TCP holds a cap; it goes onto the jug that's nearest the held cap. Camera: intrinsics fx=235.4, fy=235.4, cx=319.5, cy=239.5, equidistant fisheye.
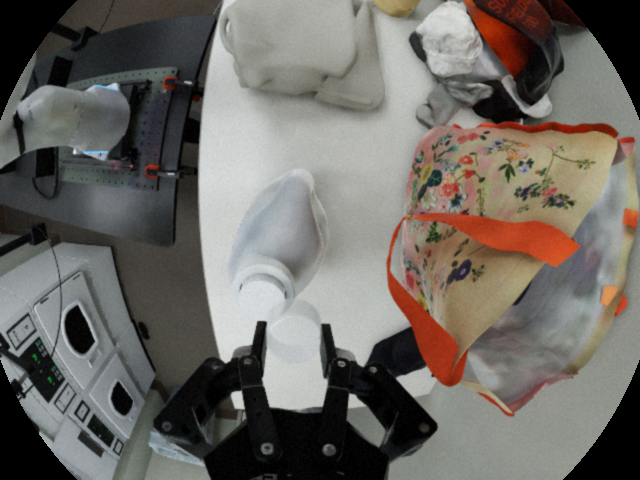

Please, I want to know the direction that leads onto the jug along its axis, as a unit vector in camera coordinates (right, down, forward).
[-0.11, -0.32, 0.94]
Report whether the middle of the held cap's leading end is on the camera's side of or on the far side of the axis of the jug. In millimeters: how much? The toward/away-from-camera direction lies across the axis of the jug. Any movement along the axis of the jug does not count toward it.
9.7 mm to the far side
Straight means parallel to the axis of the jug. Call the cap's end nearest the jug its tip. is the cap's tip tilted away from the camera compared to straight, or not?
yes
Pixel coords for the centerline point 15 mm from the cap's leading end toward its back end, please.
(293,332)
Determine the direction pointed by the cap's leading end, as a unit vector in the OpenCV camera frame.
[-0.11, -0.15, 0.98]
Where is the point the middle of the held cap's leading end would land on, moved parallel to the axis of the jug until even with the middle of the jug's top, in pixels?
(293,313)
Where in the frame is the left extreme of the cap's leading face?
(265,320)
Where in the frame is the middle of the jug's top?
(261,301)
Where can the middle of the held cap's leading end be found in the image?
(293,323)
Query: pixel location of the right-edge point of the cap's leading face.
(321,325)
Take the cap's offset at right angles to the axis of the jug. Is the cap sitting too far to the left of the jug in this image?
No
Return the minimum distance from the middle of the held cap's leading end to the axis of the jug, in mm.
29.7
